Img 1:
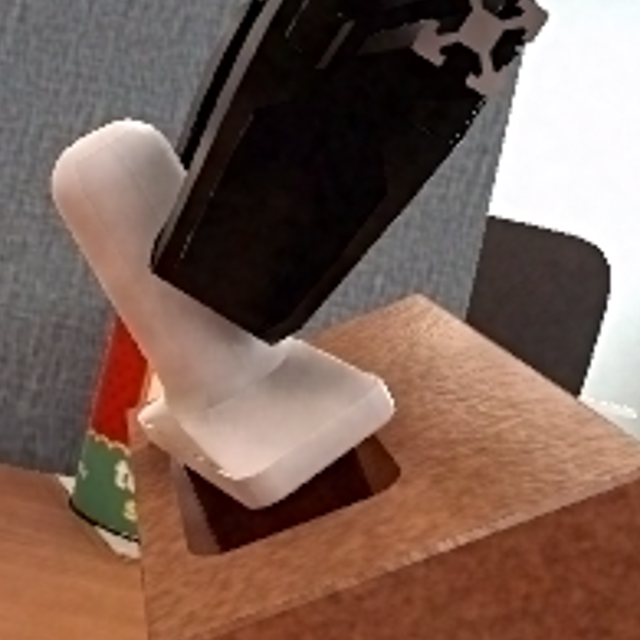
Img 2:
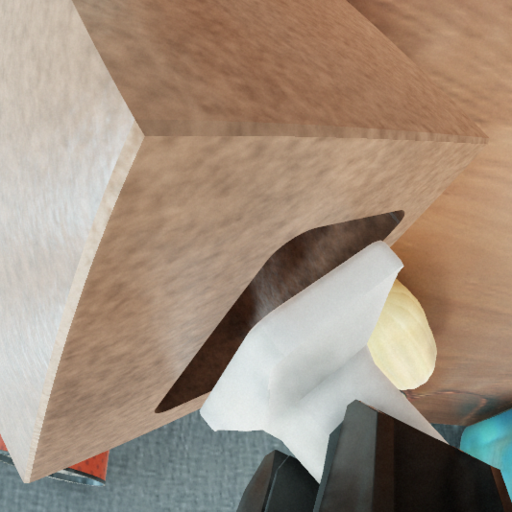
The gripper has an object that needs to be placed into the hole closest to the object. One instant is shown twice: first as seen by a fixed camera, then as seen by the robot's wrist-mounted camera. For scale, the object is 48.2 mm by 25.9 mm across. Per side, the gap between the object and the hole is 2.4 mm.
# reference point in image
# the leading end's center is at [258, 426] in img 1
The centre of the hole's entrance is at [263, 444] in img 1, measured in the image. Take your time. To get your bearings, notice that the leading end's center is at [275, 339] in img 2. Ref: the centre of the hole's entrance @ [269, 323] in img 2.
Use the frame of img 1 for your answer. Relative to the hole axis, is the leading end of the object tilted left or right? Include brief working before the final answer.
Leading end at [258, 426]
50 mm back along its center line: [101, 156]
If it were straight, that would be at [136, 139]
The difference has a component of 38.9 px left
At about 6.58 px/mm, that's 38.9 / 6.58 = 5.9 mm
Its back end leans asin(5.9 / 50) = 7° that way, so its leading end points right
Final answer: Right

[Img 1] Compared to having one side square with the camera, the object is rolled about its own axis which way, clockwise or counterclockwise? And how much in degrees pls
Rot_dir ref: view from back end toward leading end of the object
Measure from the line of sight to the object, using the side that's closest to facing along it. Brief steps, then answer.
Across its leading end, its midline runs from [193, 473] to [322, 382]
Square to the camera, that would run from [187, 465] to [330, 387]
So it's rolled about 16° counterclockwise
Final answer: Counterclockwise, 16°

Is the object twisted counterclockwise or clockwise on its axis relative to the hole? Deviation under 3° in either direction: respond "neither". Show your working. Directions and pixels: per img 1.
Across its leading end, its midline runs from [193, 473] to [322, 382]
Matched to the hole, that would run from [187, 464] to [331, 388]
So it's rolled about 18° counterclockwise
Final answer: Counterclockwise

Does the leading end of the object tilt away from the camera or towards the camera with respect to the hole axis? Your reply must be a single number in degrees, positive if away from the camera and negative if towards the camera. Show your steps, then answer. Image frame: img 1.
If it were straight, the object would be seen about 66° from end-on
It's seen about 67° from end-on
Its back end leans 67 - 66 = 1° away from the camera, so its leading end points towards the camera
Final answer: -1

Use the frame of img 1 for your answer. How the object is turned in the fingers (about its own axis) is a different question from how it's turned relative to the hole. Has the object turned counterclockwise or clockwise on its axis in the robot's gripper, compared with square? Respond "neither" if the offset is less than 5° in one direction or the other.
Counterclockwise

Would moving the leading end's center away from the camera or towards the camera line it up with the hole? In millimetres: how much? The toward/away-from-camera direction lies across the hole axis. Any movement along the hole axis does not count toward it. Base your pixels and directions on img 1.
Towards, 0.6 mm
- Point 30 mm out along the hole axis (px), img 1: [191, 275]
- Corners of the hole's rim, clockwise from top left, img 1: [161, 418], [314, 357], [411, 481], [190, 566]
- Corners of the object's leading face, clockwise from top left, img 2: [250, 323], [390, 228], [287, 347], [194, 414]
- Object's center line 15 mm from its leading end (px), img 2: [334, 409]
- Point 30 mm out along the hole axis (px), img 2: [380, 470]
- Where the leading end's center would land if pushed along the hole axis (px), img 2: [266, 326]
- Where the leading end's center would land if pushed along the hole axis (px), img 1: [265, 441]
